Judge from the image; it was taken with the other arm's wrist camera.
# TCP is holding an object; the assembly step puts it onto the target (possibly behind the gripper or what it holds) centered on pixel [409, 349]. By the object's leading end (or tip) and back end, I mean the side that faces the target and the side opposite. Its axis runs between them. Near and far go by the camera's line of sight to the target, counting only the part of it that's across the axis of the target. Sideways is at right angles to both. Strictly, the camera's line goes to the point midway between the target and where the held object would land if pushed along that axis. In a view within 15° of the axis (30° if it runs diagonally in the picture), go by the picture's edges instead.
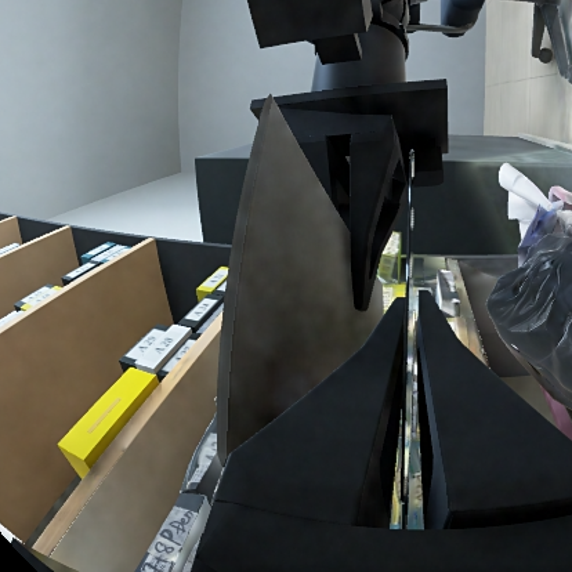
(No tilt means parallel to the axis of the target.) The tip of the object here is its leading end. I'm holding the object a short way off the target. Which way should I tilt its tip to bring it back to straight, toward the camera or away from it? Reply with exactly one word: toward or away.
away
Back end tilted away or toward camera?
away
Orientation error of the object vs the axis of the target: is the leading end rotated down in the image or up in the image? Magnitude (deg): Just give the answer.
4° up
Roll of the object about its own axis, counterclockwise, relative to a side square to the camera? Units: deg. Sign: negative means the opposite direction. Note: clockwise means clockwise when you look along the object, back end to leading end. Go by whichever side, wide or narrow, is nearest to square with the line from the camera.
9
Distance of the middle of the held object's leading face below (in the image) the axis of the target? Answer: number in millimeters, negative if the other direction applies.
-9.5
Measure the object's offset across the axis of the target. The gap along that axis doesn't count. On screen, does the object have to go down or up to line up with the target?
Down
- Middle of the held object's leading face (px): (350, 325)
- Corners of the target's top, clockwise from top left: (411, 133), (411, 300), (408, 425), (401, 518)
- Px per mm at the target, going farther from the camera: 0.1
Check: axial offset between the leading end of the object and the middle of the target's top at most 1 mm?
No
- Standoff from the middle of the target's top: 25.7 mm
